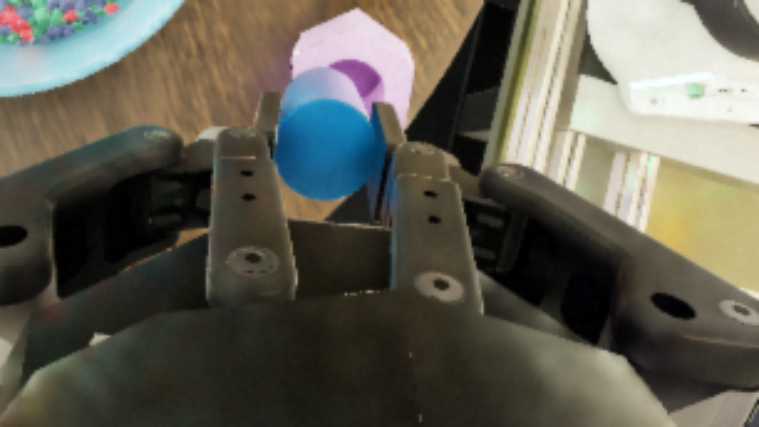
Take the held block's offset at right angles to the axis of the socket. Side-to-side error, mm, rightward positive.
-10 mm
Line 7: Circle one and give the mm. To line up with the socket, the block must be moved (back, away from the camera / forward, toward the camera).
Back, away from the camera, 2 mm
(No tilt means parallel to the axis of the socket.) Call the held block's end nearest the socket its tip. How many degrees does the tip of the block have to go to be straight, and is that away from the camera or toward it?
7.5°, toward the camera
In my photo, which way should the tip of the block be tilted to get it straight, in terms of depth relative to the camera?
Toward the camera
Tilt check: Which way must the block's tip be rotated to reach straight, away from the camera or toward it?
The tip must be rotated 7.5° toward the camera.
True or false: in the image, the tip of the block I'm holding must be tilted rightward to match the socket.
True
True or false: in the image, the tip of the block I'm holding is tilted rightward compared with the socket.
False
